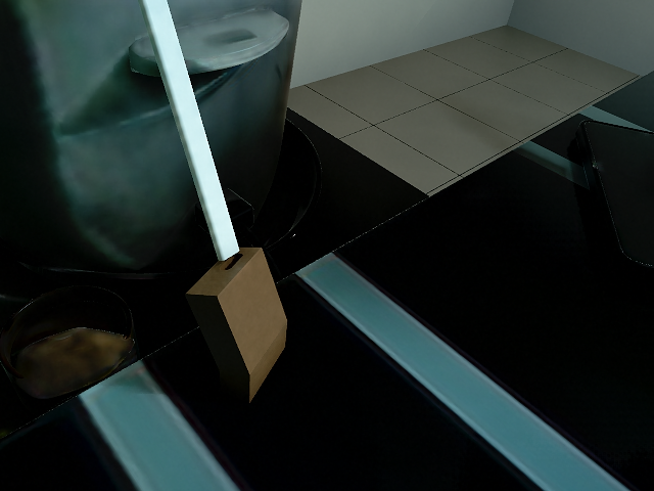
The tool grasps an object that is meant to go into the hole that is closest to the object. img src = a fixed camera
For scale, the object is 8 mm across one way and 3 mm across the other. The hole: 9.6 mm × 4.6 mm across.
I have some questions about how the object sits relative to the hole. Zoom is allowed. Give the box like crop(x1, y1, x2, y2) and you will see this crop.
crop(170, 160, 320, 310)
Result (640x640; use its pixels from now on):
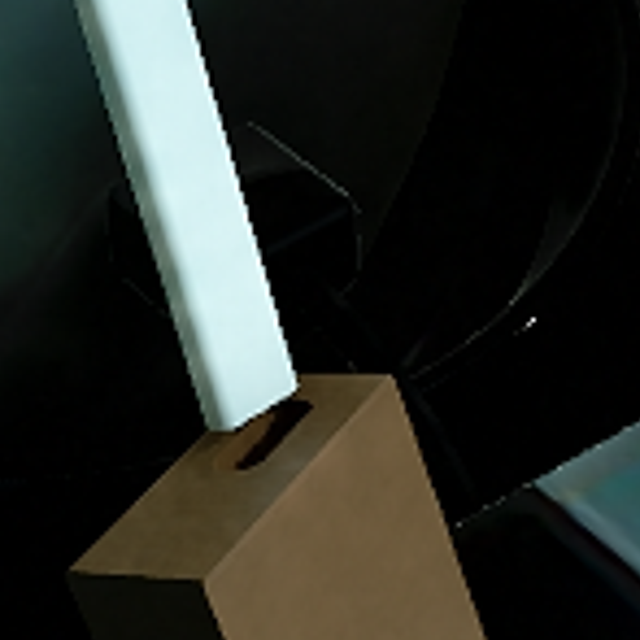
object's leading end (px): (252, 406)
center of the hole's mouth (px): (262, 434)
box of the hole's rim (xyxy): [212, 399, 311, 470]
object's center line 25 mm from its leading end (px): (156, 85)
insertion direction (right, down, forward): [0.23, 0.85, 0.48]
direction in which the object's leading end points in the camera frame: [0.20, 0.90, 0.38]
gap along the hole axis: 2.7 mm
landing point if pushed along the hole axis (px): (264, 436)
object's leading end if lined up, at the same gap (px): (250, 404)
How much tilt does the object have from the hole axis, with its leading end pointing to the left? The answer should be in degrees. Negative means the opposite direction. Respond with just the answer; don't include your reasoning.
+4
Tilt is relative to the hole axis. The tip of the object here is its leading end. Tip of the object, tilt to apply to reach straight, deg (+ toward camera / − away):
-6°
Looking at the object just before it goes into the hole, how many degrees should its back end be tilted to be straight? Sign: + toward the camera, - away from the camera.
+6°
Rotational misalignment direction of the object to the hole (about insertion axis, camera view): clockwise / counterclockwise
clockwise
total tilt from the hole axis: 7°
